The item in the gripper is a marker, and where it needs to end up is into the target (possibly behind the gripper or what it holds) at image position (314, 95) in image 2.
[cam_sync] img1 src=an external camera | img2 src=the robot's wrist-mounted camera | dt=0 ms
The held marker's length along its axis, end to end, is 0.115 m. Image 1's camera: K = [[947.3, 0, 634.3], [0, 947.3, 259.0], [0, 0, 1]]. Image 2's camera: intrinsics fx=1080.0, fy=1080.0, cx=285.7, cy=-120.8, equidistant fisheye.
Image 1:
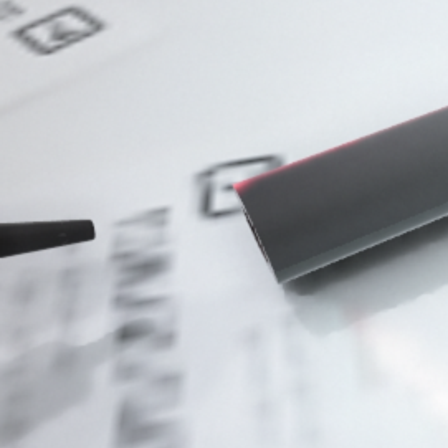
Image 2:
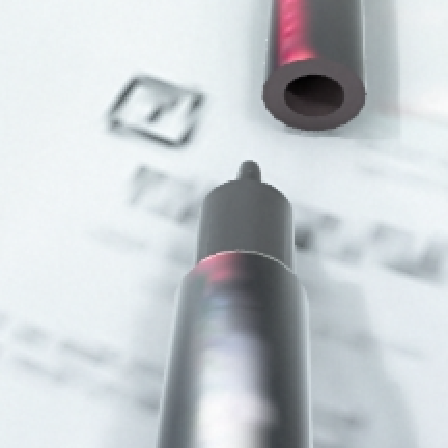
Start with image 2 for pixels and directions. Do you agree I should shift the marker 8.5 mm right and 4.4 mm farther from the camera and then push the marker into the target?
Not yet. Tilt the marker's rear end 19° farther from the camera, pivoting on its leading end. Then make that move, and push it straight in.
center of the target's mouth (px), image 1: (255, 235)
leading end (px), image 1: (93, 229)
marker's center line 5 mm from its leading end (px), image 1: (51, 234)
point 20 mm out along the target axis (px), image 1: (107, 293)
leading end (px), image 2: (249, 167)
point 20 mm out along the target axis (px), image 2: (311, 200)
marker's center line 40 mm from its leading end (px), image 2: (237, 366)
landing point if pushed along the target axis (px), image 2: (257, 71)
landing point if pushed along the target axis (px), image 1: (228, 180)
